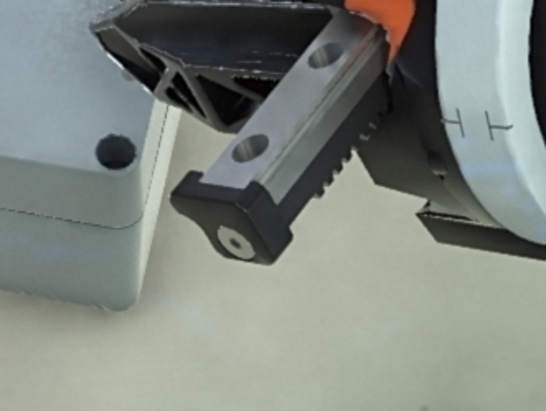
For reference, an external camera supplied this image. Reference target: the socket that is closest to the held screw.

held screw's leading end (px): [131, 74]
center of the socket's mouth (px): [115, 151]
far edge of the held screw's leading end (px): [131, 65]
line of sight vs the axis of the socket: 32°
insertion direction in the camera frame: [-0.01, 0.63, 0.78]
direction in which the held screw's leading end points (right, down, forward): [-0.08, 0.58, 0.81]
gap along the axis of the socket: 16.3 mm
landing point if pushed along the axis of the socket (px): [131, 120]

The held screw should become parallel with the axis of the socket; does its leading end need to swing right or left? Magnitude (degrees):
Can't tell exactly from this view: probably between 18° left and 16° right. A closer look or another angle would help.

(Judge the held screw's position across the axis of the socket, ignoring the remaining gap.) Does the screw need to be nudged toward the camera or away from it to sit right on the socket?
Toward it

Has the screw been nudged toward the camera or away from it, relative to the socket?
Away from it

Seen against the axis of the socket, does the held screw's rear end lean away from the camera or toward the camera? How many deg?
Can't tell exactly from this view: somewhere between 8° toward and 26° away. A closer look or another angle would help.
